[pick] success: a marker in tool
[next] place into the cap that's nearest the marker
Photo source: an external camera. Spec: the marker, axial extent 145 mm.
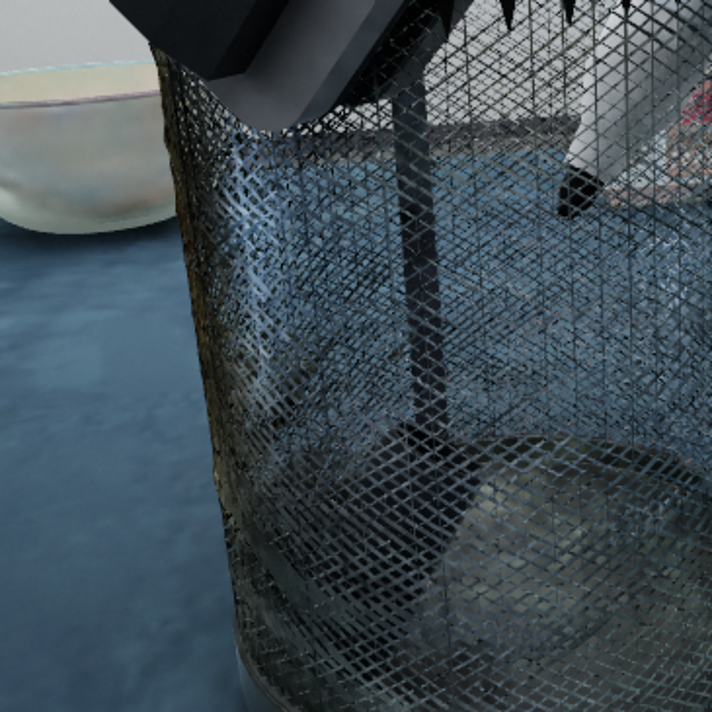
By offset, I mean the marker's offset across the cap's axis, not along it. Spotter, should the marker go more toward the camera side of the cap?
No
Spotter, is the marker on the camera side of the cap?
Yes
